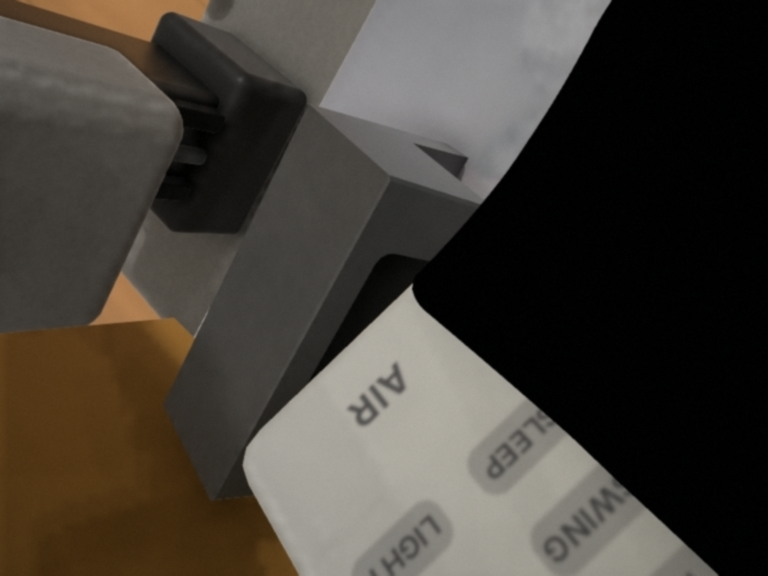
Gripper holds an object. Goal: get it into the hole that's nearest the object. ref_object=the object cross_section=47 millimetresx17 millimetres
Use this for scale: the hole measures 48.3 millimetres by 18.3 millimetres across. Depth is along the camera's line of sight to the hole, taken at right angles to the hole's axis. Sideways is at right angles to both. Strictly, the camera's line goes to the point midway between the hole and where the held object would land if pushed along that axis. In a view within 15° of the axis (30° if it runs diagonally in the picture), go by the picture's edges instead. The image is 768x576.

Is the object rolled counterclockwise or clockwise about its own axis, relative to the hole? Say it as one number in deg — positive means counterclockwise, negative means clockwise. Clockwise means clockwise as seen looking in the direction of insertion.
-25
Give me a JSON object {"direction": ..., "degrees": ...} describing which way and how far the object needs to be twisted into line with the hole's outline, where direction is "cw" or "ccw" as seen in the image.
{"direction": "ccw", "degrees": 25}
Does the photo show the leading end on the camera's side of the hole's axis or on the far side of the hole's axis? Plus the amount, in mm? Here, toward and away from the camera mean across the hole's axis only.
Camera's side, 31.7 mm
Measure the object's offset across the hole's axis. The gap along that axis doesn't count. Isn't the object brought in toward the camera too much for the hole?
Yes
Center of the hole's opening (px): (359, 351)
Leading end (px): (365, 363)
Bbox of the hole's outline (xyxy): [277, 251, 443, 436]
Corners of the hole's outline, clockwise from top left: (382, 251), (443, 264), (340, 433), (277, 436)
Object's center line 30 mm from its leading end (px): (485, 511)
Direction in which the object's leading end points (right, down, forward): [-0.54, -0.57, 0.62]
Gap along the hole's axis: 25.5 mm
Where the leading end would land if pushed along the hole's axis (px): (291, 271)
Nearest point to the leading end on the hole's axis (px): (427, 435)
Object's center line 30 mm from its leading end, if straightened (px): (484, 512)
